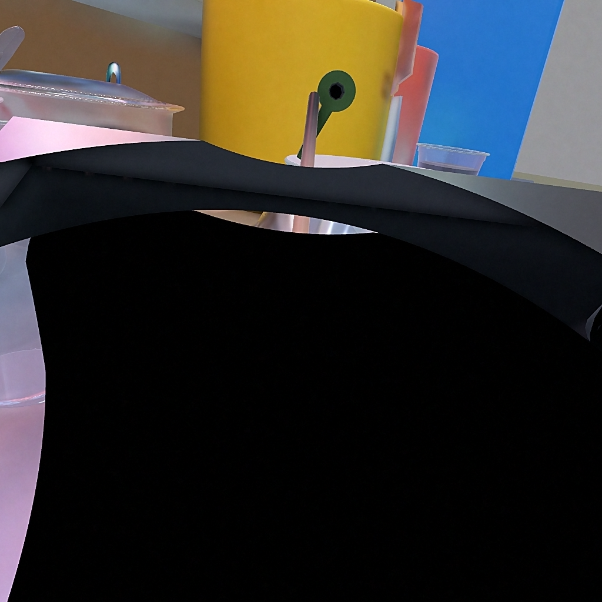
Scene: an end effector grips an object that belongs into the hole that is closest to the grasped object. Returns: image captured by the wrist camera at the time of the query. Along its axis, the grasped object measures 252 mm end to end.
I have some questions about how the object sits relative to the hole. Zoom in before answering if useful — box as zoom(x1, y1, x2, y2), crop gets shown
zoom(270, 50, 380, 160)
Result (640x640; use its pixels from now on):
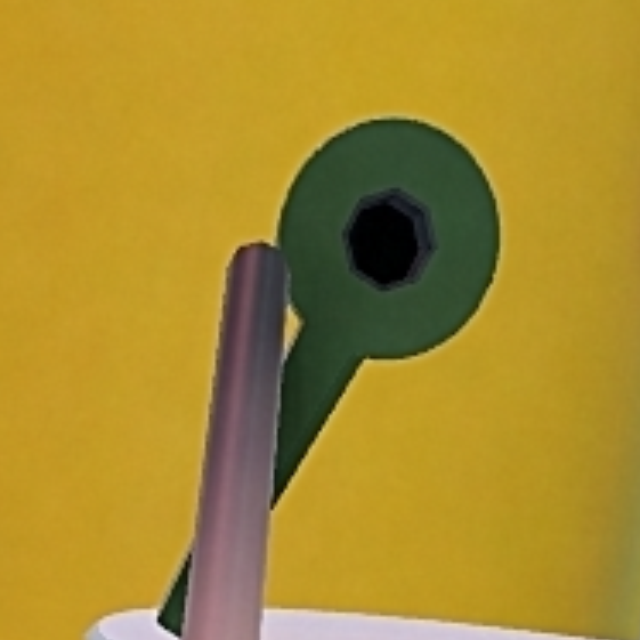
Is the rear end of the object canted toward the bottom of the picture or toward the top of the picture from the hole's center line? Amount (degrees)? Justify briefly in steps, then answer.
Leading end at (258, 270)
30 mm back along its center line: (235, 501)
If it were straight, that would be at (261, 260)
The difference has a component of 241.6 px toward the bottom of the picture
At about 15.85 px/mm, that's 241.6 / 15.85 = 15.2 mm
Its rear end leans asin(15.2 / 30) = 30° that way, so its leading end points toward the top of the picture
Answer: 30° down
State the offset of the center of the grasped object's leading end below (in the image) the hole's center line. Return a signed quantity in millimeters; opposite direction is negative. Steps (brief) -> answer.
Leading end at (258, 270), hole at (389, 240)
Gap along the axis ≈ 4.3 mm
Pushed straight in, it lands at (258, 271)
Its miss has a component of 31.3 px toward the bottom of the picture
Scale that way ≈ 14.11 px/mm
Offset = 31.3 / 14.11 = 2.2 mm
Answer: 2.2
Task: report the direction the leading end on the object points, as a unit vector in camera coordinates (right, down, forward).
[0.07, -0.80, 0.60]
